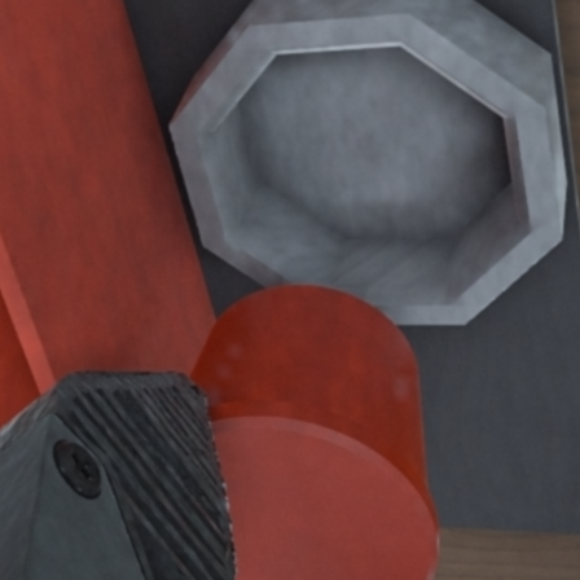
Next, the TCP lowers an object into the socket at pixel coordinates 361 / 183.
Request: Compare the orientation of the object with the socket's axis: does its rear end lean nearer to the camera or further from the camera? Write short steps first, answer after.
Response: If it were straight, the object would be seen about 46° from end-on
It's seen about 40° from end-on
Its rear end leans 46 - 40 = 6° nearer to the camera, so its leading end points further from the camera
So: Nearer
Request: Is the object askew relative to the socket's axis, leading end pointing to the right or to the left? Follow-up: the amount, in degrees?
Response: 4° left
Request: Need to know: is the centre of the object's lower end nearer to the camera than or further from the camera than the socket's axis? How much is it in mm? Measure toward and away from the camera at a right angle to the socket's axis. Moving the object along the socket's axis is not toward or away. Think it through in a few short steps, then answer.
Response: Leading end at (310, 371), socket at (361, 183)
Gap along the axis ≈ 11.3 mm
Pushed straight in, it lands at (324, 320)
Its miss has a component of 141.9 px further from the camera
Scale that way ≈ 5.09 px/mm
Offset = 141.9 / 5.09 = 27.9 mm
So: 27.9 mm further
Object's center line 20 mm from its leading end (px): (292, 466)
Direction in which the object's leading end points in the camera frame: [0.19, -0.46, 0.87]
